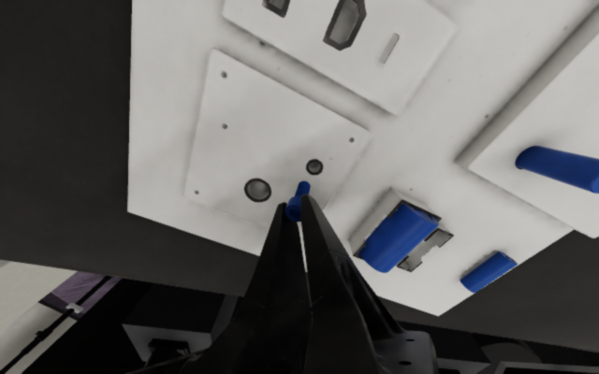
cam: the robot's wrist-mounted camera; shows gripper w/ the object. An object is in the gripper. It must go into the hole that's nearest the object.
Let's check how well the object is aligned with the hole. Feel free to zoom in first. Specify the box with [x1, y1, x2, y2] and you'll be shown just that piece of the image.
[240, 130, 340, 230]
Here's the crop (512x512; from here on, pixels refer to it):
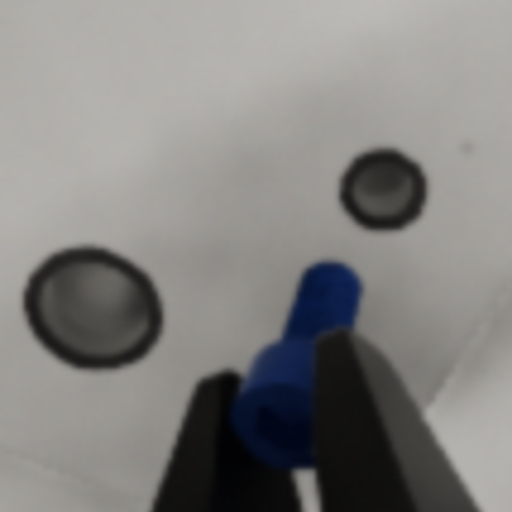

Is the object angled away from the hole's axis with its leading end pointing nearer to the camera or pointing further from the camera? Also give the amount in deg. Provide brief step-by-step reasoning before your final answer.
Leading end at (331, 284)
20 mm back along its center line: (304, 377)
If it were straight, that would be at (332, 363)
The difference has a component of 14.4 px further from the camera
At about 7.39 px/mm, that's 14.4 / 7.39 = 1.9 mm
Its tail end leans asin(1.9 / 20) = 5° that way, so its leading end points nearer to the camera
Final answer: 5° nearer

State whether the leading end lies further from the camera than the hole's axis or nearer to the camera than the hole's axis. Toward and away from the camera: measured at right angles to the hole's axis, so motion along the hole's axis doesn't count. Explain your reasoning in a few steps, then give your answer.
Leading end at (331, 284), hole at (383, 191)
Gap along the axis ≈ 16.3 mm
Pushed straight in, it lands at (331, 235)
Its miss has a component of 39.4 px further from the camera
Scale that way ≈ 6.26 px/mm
Offset = 39.4 / 6.26 = 6.3 mm
Final answer: Further

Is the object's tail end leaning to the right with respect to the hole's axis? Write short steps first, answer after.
Leading end at (331, 284)
20 mm back along its center line: (304, 377)
If it were straight, that would be at (332, 363)
The difference has a component of 29.9 px to the left
At about 8.67 px/mm, that's 29.9 / 8.67 = 3.4 mm
Its tail end leans asin(3.4 / 20) = 10° that way, so its leading end points to the right
Final answer: No
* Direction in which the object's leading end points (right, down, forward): [0.18, -0.55, 0.82]
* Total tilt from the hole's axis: 11°
